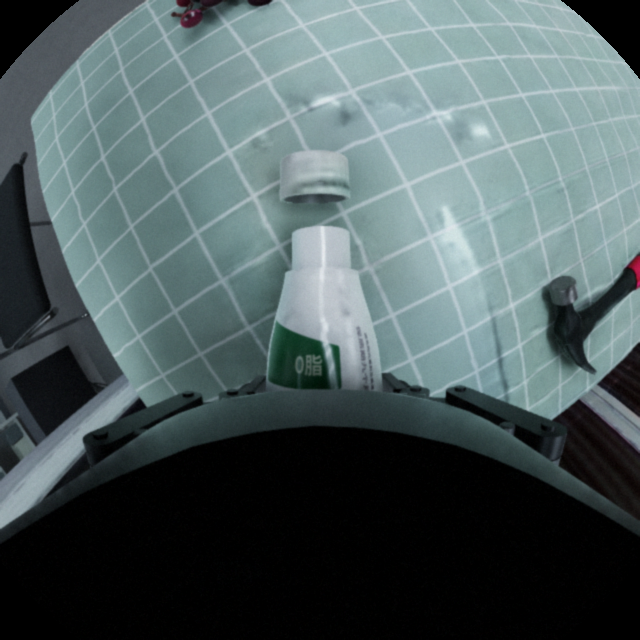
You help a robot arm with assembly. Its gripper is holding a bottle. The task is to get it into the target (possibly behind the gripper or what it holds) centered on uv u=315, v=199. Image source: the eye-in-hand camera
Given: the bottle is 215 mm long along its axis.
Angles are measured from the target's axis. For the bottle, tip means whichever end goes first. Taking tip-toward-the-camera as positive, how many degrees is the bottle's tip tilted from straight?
-14 degrees
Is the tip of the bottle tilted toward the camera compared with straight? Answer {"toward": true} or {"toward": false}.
{"toward": false}
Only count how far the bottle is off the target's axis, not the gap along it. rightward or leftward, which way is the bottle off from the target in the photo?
rightward
